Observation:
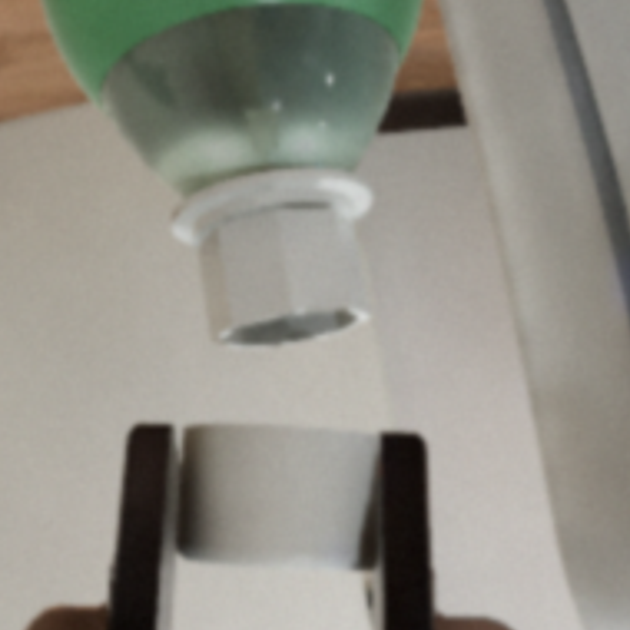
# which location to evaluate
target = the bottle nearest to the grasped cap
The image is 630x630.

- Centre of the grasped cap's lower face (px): (285, 436)
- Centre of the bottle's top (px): (292, 329)
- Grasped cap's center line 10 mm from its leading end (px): (281, 504)
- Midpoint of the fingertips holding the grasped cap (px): (282, 457)
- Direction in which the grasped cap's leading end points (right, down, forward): [0.04, -0.94, 0.33]
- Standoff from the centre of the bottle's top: 16 mm
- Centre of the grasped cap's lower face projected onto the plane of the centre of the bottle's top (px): (269, 330)
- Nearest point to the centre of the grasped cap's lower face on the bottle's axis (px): (309, 434)
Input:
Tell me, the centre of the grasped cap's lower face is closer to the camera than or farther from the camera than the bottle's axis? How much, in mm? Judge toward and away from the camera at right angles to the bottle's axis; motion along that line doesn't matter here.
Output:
Hard to tell from this view: probably between 10 mm closer and 1 mm farther. I'd look again from closer, or from another side.
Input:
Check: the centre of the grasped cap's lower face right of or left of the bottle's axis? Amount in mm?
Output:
3 mm left
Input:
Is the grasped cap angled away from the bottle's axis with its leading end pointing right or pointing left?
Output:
Right
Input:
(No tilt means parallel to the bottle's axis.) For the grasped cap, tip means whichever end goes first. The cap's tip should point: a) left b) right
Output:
a
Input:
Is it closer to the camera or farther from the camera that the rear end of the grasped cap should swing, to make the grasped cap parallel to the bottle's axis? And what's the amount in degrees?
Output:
1° farther
